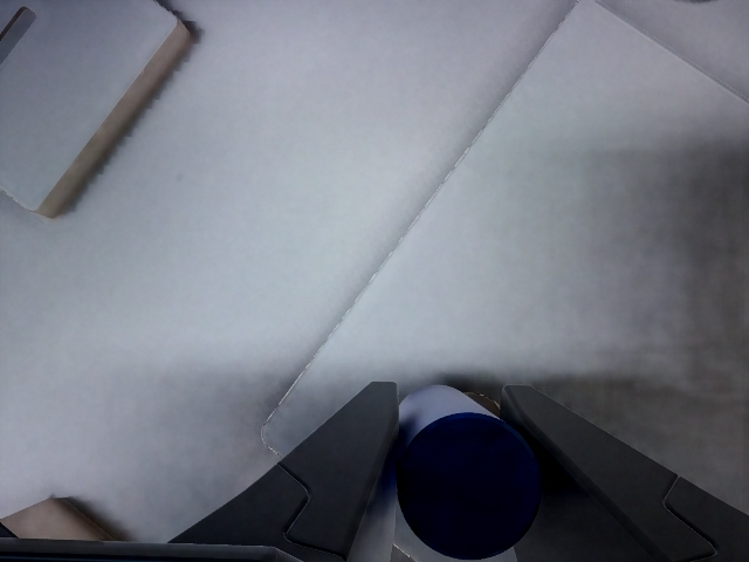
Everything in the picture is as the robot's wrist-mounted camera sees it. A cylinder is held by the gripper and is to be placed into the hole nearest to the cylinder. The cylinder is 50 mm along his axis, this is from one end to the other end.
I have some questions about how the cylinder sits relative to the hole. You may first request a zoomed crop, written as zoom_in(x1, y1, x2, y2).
zoom_in(290, 230, 590, 530)
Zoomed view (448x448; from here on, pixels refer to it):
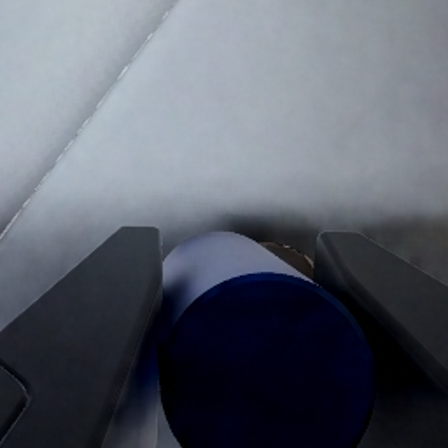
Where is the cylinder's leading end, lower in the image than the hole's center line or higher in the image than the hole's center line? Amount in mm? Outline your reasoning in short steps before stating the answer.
Leading end at (219, 297), hole at (265, 312)
Gap along the axis ≈ 2.2 mm
Pushed straight in, it lands at (219, 295)
Its miss has a component of 16.5 px up in the image
Scale that way ≈ 8.22 px/mm
Offset = 16.5 / 8.22 = 2.0 mm
Final answer: 2.0 mm higher
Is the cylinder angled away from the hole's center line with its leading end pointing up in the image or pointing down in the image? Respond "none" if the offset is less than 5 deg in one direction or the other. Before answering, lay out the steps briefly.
Leading end at (219, 297)
30 mm back along its center line: (242, 337)
If it were straight, that would be at (227, 338)
The difference has a component of 1.5 px up in the image
At about 10.9 px/mm, that's 1.5 / 10.9 = 0.1 mm
Its rear end leans asin(0.1 / 30) = 0° that way
Final answer: none
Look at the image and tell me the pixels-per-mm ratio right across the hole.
8.2
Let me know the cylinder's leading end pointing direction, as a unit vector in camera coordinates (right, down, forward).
[0.02, 0.08, 1.00]
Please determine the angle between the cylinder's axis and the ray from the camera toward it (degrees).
8
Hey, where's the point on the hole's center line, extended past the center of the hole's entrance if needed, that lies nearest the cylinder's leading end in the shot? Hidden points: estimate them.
(266, 314)
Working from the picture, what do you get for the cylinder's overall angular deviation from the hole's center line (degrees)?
3
